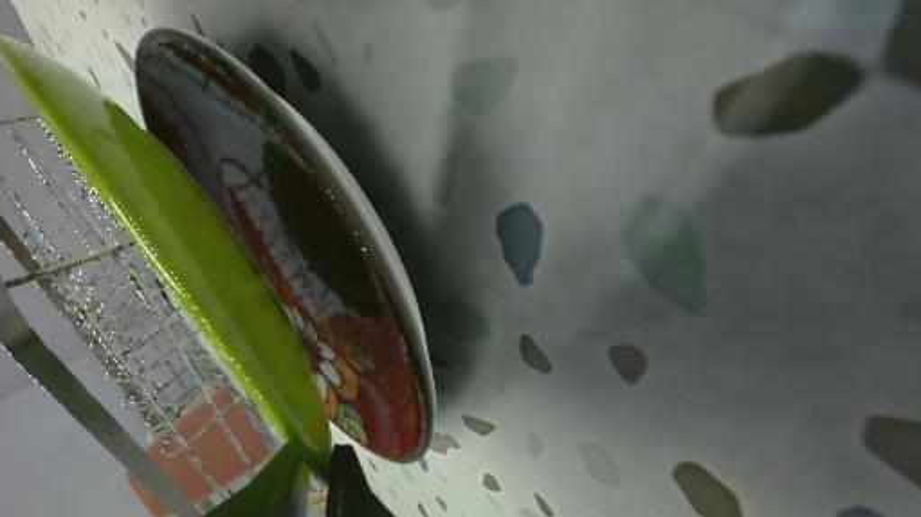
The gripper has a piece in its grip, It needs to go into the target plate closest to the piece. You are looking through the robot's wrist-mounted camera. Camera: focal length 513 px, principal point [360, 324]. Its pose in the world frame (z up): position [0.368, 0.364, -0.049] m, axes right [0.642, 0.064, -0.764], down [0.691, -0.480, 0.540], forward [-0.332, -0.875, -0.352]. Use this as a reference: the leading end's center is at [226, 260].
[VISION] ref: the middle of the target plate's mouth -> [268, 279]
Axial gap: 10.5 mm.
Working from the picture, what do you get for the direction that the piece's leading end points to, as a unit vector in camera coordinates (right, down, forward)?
[0.77, -0.58, 0.26]
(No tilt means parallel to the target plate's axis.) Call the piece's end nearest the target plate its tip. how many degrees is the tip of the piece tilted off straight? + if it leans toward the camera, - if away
+5°
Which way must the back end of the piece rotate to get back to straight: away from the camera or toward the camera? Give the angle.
Toward the camera, 5°
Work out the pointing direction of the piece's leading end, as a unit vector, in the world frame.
[0.01, 0.10, -0.99]
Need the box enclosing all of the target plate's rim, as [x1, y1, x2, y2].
[140, 42, 421, 458]
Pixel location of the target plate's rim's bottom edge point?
[377, 453]
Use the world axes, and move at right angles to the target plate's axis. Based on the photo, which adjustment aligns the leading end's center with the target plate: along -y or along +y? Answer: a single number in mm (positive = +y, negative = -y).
-14
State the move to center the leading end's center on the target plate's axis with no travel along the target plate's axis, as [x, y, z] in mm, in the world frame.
[6.2, -13.9, 0.0]
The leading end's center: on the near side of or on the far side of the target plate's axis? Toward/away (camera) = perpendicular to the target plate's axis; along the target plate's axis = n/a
near side
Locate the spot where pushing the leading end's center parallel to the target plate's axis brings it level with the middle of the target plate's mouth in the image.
[253, 244]
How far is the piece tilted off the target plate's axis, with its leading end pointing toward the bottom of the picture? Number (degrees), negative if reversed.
-3
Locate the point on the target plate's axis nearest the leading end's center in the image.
[243, 295]
